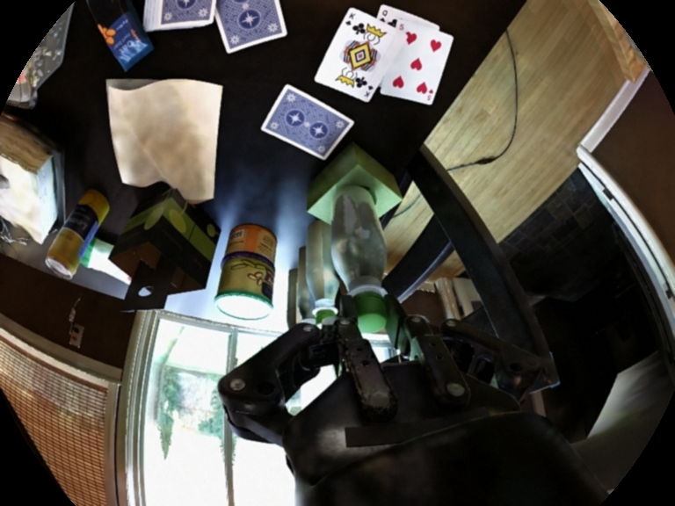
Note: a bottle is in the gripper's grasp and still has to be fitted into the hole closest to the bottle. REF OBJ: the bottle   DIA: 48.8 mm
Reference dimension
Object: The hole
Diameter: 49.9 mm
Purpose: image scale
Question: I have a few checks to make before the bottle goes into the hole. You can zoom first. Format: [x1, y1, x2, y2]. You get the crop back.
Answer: [240, 110, 500, 370]
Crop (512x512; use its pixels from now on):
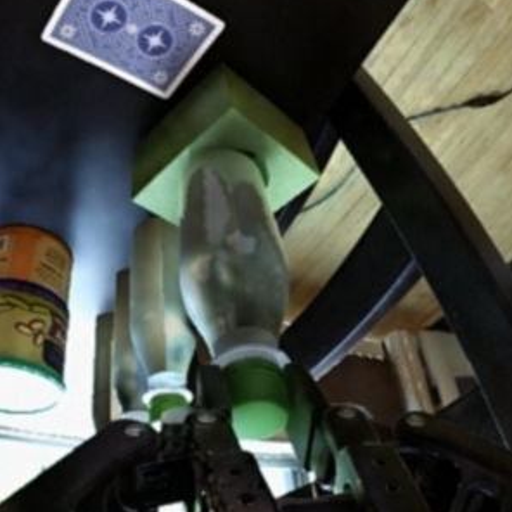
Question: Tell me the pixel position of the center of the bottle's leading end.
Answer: x=221, y=187
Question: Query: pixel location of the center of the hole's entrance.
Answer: x=228, y=181
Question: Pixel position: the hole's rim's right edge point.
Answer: x=269, y=174
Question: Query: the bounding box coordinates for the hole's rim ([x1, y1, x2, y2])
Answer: [186, 148, 269, 210]
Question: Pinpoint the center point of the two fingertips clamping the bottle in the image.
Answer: x=249, y=389
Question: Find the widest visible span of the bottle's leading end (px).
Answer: 83 px
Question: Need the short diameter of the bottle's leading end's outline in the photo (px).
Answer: 73 px
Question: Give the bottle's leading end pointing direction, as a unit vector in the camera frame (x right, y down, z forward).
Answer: [-0.02, -0.62, 0.78]
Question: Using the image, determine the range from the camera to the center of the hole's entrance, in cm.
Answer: 29.8 cm
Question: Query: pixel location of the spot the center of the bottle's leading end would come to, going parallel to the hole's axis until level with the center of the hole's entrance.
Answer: x=219, y=179
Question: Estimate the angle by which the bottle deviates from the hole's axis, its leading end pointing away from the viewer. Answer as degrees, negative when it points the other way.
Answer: 14
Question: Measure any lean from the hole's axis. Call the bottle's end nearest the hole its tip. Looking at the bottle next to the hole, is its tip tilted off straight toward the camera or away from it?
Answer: Its tip is tilted off away from the camera.
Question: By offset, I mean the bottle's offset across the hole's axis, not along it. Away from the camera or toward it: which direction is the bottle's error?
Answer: Toward the camera.
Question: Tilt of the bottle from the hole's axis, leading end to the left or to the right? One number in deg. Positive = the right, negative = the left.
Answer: 0
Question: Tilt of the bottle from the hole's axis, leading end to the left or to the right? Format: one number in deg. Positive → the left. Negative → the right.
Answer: 0
